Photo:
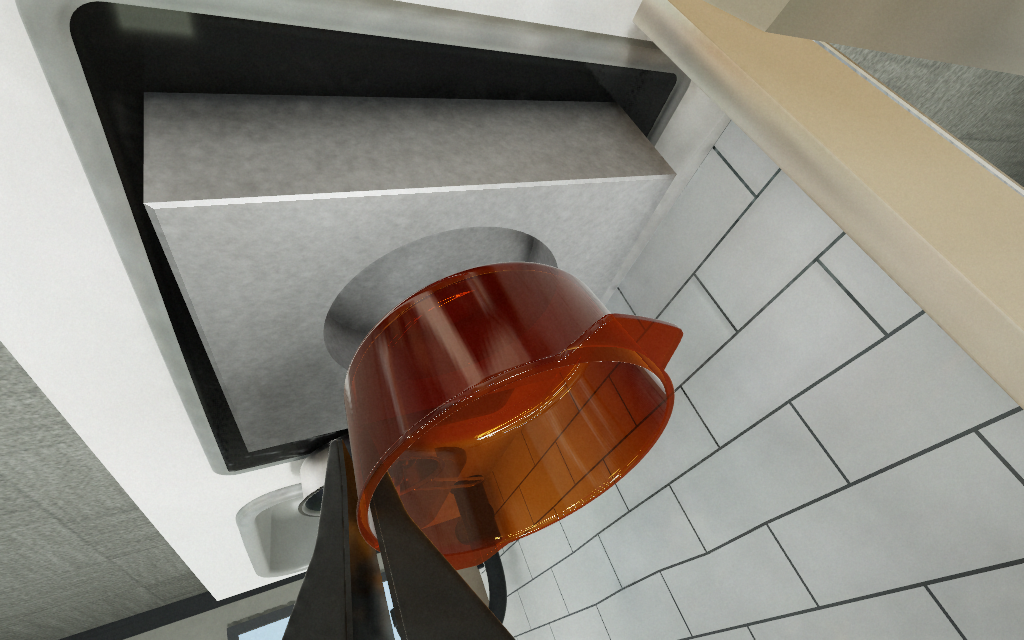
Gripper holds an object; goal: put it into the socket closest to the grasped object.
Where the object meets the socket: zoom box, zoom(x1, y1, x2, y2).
zoom(220, 20, 840, 640)
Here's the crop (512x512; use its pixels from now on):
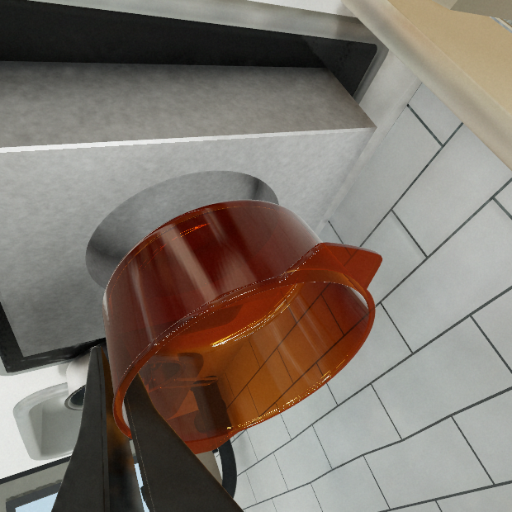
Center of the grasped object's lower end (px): [214, 284]
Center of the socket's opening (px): [189, 244]
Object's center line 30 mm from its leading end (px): [245, 351]
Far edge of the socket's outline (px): [206, 285]
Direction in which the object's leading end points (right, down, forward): [-0.38, -0.66, 0.65]
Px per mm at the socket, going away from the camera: 1.3
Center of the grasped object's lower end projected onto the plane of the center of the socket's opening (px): [190, 224]

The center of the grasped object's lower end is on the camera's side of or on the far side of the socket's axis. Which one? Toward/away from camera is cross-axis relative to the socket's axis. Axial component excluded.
Camera's side

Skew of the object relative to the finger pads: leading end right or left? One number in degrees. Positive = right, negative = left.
-1

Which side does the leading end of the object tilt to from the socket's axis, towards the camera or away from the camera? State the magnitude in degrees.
Away, 11°
